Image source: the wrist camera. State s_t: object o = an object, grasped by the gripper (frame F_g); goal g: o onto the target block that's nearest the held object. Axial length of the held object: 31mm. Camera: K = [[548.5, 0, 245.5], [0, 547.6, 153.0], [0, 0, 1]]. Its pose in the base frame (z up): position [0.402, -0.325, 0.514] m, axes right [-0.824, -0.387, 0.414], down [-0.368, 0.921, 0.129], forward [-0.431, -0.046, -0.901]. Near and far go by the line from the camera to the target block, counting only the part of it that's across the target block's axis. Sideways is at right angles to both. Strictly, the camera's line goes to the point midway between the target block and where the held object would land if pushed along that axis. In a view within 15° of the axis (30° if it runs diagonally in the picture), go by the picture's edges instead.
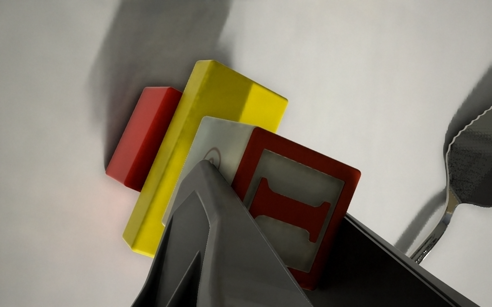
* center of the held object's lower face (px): (231, 186)
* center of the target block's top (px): (214, 172)
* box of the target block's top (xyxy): [130, 59, 291, 278]
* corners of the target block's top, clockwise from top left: (212, 59), (291, 100), (216, 278), (130, 251)
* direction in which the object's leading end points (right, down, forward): [-0.42, -0.15, 0.90]
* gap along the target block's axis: 19 mm
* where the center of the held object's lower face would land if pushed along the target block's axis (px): (205, 174)
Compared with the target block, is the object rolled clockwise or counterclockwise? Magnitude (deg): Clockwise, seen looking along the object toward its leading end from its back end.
counterclockwise, 2 degrees
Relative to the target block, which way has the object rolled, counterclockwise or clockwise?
counterclockwise
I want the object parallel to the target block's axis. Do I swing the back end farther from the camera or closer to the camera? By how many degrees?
closer, 1 degree
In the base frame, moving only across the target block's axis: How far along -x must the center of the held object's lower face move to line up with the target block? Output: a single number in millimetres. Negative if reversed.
2
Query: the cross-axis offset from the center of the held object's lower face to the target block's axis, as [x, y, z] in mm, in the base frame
[-2.3, -1.7, 0.0]
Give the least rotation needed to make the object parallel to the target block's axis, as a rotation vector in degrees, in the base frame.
[1, 1, 0]
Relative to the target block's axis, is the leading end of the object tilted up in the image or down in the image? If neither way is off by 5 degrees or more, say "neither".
neither
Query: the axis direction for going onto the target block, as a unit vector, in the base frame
[0.00, 0.00, -1.00]
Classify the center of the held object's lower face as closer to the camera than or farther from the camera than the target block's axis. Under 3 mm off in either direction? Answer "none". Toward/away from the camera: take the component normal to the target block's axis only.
none
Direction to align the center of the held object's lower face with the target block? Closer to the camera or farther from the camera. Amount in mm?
farther, 2 mm
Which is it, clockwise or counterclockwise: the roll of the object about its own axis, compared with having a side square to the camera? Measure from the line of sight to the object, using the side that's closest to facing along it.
counterclockwise
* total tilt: 1 degree
